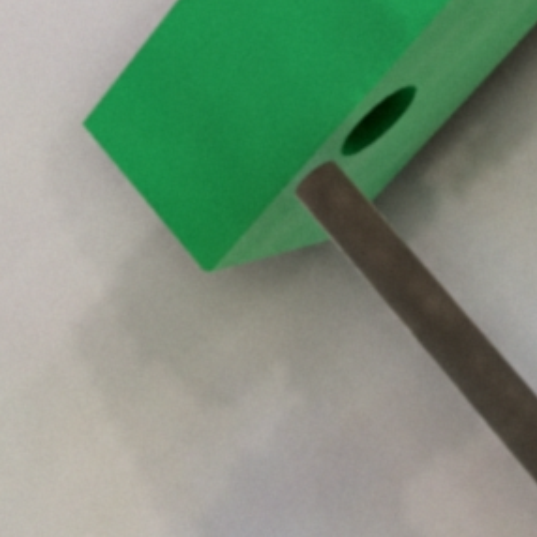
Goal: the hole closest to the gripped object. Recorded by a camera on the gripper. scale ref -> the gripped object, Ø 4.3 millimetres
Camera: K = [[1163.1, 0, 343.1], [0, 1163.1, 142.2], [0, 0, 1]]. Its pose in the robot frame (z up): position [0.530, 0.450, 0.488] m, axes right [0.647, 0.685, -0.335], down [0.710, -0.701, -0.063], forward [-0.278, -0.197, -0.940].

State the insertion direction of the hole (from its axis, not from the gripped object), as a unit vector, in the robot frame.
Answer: [-1.00, 0.00, 0.00]
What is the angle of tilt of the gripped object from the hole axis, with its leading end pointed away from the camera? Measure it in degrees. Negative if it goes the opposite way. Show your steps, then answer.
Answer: If it were straight, the gripped object would be seen about 74° from end-on
It's seen about 70° from end-on
Its rear end leans 74 - 70 = 4° toward the camera, so its leading end points away from the camera
=> 4
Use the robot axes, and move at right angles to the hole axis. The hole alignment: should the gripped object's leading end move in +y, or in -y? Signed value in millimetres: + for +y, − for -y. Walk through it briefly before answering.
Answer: Move right ≈ 7.8 mm, along [0.00, 0.98, -0.20]
Move away from the camera ≈ 21.5 mm, along [0.00, -0.20, -0.98]
y: 7.8 × 0.98 + 21.5 × -0.2 = 3.3 mm
=> 3.3
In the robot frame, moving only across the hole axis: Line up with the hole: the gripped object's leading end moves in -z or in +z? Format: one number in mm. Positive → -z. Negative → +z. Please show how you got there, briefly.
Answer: Move right ≈ 7.8 mm, along [0.00, 0.98, -0.20]
Move away from the camera ≈ 21.5 mm, along [0.00, -0.20, -0.98]
z: 7.8 × -0.2 + 21.5 × -0.98 = -22.6 mm
=> 22.6
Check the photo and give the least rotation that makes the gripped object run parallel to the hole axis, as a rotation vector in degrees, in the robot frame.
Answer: [0, 4, 0]
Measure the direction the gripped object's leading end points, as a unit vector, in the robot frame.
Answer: [-1.00, 0.00, -0.07]
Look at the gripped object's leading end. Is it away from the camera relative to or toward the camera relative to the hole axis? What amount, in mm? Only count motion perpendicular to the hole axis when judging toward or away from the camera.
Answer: 21.5 mm toward
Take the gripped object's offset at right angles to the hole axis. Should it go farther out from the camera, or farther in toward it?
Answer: Farther out from the camera, 21.5 mm.
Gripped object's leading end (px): (315, 179)
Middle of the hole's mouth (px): (378, 121)
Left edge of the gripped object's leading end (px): (296, 196)
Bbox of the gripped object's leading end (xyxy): [295, 160, 336, 197]
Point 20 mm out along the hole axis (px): (513, 266)
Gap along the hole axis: 6.1 mm
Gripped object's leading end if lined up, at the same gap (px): (418, 163)
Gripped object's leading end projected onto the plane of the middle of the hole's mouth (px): (270, 127)
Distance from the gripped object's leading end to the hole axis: 22.8 mm
